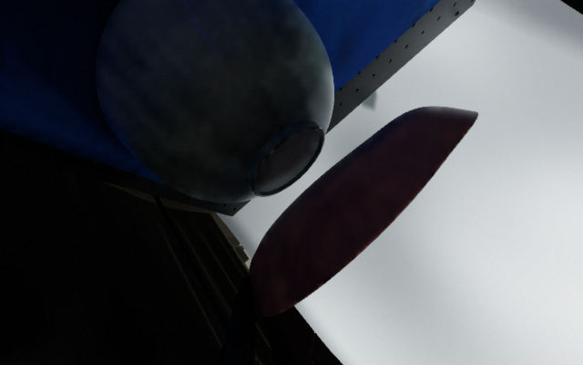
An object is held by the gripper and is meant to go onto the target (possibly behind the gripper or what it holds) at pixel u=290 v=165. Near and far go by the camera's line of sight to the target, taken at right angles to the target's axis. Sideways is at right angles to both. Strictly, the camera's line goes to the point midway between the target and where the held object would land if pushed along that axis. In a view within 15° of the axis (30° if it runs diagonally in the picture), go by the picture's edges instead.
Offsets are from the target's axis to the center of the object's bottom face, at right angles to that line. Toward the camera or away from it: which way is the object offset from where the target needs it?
Away
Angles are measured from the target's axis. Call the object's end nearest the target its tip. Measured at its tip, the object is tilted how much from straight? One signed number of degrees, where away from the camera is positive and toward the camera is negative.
-8.9°
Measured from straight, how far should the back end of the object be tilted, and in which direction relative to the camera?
8.9°, toward the camera
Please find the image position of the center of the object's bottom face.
(321, 189)
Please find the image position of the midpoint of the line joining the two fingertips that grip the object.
(256, 277)
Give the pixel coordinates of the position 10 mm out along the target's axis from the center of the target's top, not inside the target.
(301, 176)
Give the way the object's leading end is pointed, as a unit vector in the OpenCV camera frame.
[-0.66, -0.72, 0.21]
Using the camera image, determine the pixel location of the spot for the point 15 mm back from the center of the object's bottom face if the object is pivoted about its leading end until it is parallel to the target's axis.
(339, 208)
